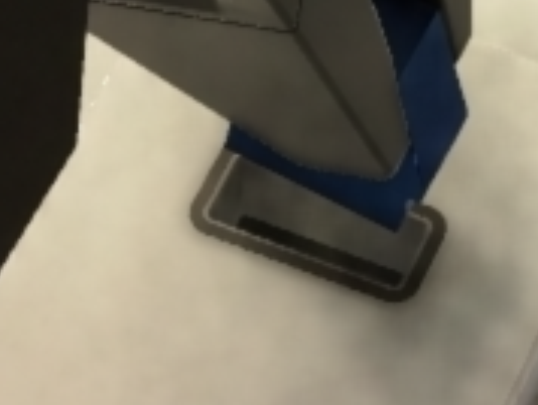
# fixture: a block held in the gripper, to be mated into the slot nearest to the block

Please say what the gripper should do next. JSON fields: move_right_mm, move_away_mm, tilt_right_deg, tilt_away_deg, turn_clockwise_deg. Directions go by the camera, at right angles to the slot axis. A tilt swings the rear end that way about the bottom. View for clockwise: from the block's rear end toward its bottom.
{"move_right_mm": -0.7, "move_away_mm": -3.0, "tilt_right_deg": -9, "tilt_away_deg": 3, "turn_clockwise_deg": -2}
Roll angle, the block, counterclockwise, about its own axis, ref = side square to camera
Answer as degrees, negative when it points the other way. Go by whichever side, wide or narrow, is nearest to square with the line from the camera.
-11
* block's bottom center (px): (325, 163)
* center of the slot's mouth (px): (318, 220)
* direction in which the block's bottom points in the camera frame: [-0.20, 0.51, 0.84]
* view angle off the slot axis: 31°
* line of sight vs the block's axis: 31°
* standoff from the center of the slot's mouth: 5.2 mm
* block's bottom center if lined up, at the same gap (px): (317, 190)
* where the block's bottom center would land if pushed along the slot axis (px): (325, 192)
